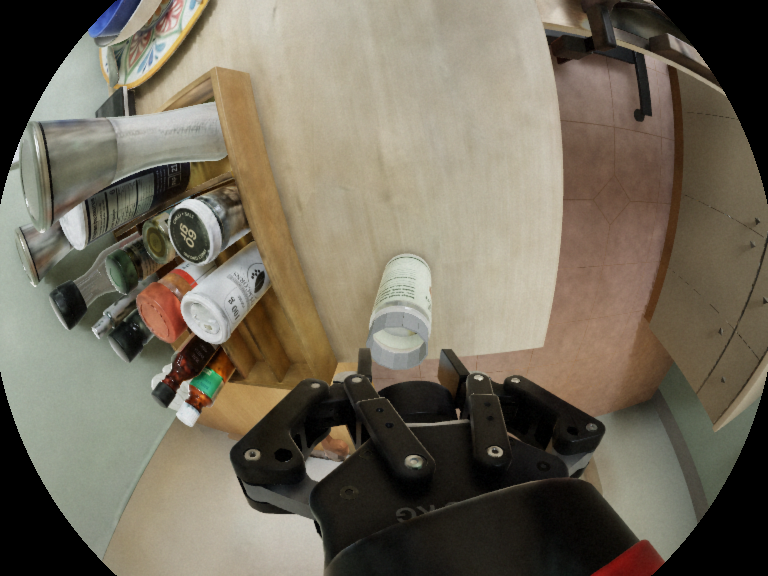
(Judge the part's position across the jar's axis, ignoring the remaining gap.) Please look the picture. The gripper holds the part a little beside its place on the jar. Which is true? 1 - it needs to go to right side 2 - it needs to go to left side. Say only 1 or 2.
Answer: 2
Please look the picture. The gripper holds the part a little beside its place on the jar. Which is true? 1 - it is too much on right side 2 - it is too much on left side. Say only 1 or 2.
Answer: 1
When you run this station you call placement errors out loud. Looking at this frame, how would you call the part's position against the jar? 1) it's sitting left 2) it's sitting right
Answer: 2
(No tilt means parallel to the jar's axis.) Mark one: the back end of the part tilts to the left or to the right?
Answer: right
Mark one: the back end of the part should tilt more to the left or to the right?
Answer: left
